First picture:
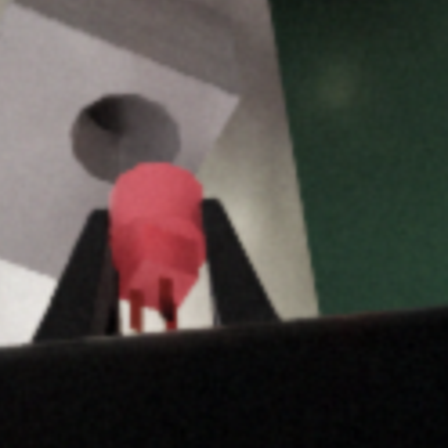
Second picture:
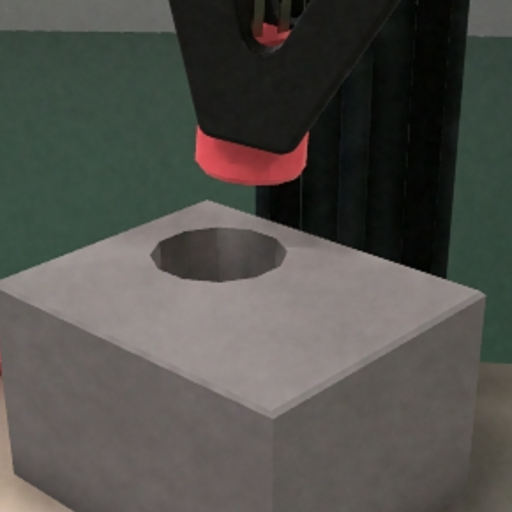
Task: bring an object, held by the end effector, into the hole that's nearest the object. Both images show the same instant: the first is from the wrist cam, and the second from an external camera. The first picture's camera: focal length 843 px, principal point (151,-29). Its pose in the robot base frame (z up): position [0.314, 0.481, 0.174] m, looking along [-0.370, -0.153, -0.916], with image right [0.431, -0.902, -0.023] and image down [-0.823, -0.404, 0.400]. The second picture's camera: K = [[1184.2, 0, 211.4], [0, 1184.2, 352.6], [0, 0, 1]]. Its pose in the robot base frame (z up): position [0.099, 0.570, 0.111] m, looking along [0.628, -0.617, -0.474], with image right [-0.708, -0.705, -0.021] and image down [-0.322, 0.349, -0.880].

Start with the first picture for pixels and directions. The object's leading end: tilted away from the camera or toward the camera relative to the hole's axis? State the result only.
toward
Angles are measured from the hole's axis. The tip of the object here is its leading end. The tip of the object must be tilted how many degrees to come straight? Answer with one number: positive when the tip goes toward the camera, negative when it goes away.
-4°
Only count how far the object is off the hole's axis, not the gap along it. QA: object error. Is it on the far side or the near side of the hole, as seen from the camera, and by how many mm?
Far side, 3.0 mm
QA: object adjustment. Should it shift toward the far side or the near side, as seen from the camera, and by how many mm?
Near side, 3.0 mm
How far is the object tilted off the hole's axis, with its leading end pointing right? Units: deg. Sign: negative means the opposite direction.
-2
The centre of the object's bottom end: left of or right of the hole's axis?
right
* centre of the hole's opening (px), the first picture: (125,141)
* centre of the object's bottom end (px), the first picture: (157,195)
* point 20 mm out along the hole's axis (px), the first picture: (119,207)
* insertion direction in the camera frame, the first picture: [0.02, -0.40, 0.92]
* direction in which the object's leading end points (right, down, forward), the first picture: [-0.01, -0.46, 0.89]
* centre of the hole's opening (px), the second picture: (218,253)
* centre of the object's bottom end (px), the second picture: (250,168)
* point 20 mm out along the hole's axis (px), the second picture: (216,132)
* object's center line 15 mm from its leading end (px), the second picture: (256,74)
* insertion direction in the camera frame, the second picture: [0.02, 0.88, 0.47]
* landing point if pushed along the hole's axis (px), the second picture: (250,240)
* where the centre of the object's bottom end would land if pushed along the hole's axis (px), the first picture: (158,155)
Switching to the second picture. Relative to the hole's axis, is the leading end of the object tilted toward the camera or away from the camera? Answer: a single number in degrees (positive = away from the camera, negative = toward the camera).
0
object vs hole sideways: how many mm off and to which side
5.2 mm, right
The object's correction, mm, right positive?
-5.2 mm
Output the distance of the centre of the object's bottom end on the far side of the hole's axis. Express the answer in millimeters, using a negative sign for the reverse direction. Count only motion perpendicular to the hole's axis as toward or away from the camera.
5.1
